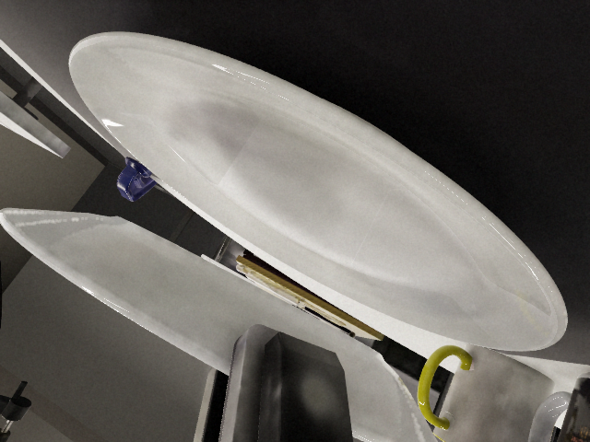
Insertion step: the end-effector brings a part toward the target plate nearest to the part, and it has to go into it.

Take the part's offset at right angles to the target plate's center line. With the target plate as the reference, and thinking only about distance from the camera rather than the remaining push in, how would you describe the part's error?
Closer to the camera than the target

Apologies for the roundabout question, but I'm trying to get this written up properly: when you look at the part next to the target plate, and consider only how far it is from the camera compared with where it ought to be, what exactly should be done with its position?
Move it farther from the camera

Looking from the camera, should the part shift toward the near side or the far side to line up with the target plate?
Far side

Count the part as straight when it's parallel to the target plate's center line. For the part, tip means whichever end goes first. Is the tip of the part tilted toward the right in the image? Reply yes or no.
no

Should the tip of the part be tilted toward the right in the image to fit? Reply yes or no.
yes

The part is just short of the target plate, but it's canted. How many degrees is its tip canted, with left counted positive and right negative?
+2°
